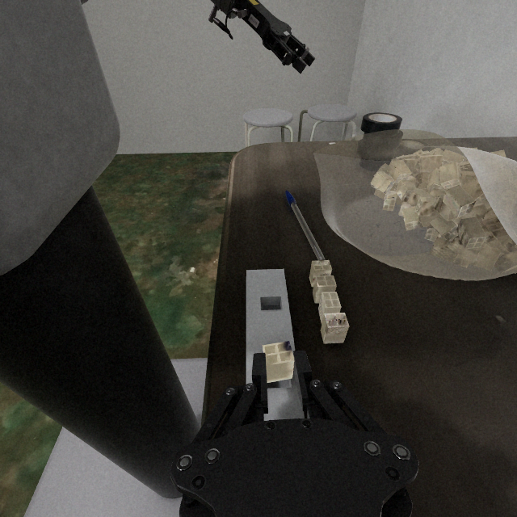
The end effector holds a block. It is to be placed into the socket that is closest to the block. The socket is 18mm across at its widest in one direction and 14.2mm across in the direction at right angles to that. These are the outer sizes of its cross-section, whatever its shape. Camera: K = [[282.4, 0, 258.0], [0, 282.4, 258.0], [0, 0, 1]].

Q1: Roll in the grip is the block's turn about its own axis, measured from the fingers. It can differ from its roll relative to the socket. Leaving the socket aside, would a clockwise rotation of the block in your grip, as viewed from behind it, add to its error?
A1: No

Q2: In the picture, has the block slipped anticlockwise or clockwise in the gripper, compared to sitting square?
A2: anticlockwise
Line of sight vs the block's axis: 25°

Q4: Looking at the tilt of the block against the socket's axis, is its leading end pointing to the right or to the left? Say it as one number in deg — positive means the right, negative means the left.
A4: 1
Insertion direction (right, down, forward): [0.01, 0.74, 0.67]
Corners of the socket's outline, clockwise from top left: [263, 367], [289, 366], [291, 387], [264, 388]
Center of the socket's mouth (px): [277, 377]

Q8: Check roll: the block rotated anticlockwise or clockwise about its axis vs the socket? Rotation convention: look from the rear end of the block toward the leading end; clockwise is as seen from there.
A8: Anticlockwise

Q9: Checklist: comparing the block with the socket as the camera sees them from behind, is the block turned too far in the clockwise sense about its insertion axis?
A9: No
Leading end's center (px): [277, 370]
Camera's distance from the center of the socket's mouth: 21.0 cm

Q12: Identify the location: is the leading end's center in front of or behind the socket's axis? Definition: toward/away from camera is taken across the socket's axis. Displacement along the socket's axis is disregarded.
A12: Behind

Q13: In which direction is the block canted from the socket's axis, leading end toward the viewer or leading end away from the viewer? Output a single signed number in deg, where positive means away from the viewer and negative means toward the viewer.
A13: 1
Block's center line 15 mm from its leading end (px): [277, 360]
